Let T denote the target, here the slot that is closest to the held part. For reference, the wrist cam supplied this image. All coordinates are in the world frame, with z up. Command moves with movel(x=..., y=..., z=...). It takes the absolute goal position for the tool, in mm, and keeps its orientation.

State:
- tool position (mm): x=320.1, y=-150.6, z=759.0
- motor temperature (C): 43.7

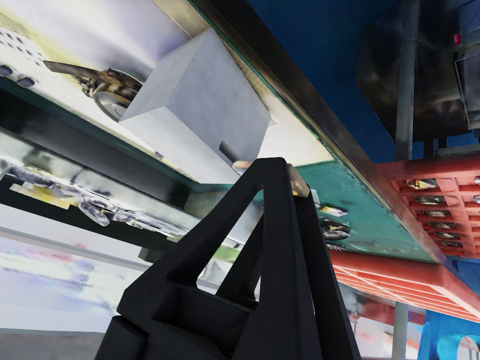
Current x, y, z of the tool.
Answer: x=320.1, y=-150.6, z=759.0
